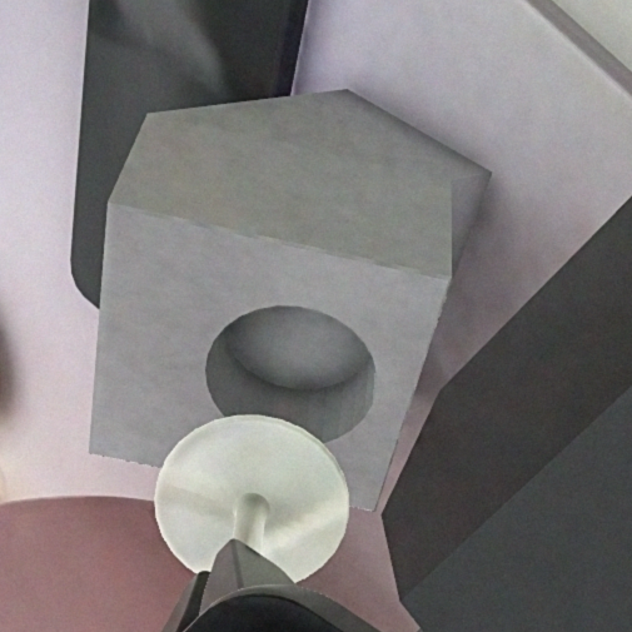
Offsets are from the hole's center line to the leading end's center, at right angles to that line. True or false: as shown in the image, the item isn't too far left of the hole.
False
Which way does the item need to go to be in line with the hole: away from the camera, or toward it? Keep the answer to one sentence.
It needs to go away from the camera.
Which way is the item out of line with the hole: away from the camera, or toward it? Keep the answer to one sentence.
It is out of line toward the camera.
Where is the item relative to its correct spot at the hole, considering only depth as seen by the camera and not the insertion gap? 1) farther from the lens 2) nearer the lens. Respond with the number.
2
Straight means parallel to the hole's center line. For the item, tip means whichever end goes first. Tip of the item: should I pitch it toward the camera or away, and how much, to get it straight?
Toward, 15.4°
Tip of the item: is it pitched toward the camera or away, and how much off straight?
Away, 15.4°
